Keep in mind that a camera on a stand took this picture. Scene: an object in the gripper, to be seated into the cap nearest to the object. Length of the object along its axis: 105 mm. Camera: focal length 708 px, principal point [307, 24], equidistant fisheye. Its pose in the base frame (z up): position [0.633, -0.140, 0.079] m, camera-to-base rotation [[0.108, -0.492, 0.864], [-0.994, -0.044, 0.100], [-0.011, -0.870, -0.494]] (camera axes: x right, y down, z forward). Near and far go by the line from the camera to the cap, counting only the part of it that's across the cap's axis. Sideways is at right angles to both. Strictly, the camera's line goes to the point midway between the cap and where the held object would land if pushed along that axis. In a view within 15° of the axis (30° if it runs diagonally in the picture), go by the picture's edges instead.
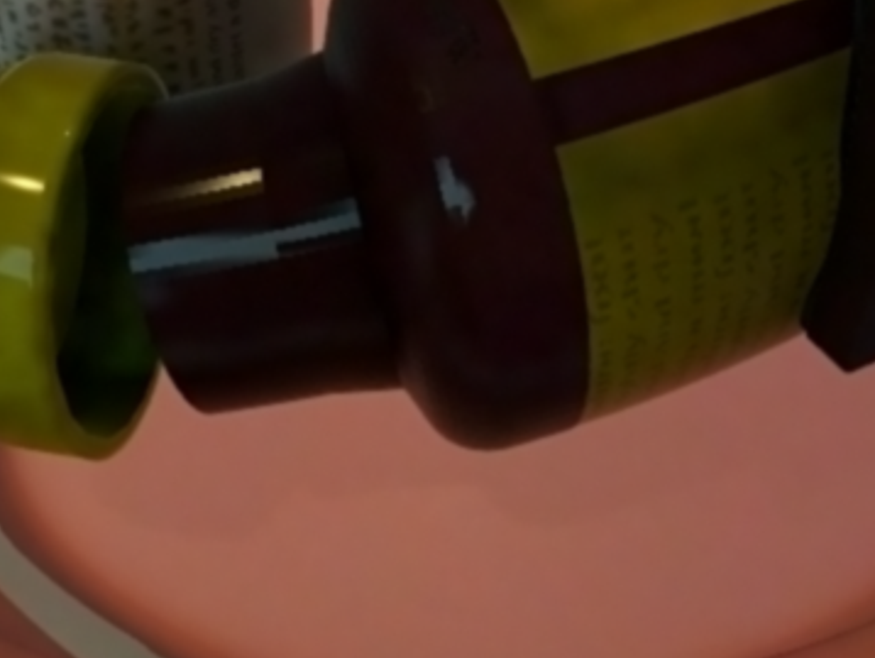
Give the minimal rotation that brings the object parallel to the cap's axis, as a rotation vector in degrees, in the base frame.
[13, 0, -11]

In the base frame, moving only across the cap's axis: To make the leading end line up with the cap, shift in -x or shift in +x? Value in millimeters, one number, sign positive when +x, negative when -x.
-1.7

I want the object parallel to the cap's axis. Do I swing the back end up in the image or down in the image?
Down

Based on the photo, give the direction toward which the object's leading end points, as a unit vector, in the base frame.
[-0.19, 0.96, -0.22]

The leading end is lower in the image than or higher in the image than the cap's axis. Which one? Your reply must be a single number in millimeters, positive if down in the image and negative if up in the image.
-1.2

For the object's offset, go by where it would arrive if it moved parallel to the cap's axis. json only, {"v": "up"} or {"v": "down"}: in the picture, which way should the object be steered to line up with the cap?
{"v": "down"}

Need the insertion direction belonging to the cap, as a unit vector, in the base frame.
[0.00, 1.00, 0.00]
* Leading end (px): [185, 258]
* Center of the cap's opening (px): [129, 263]
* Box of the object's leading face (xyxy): [122, 104, 233, 414]
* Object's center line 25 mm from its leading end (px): [437, 200]
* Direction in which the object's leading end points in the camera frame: [-0.97, 0.24, 0.04]
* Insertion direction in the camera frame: [-0.99, -0.04, 0.10]
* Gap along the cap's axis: 5.3 mm
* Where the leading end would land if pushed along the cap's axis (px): [134, 251]
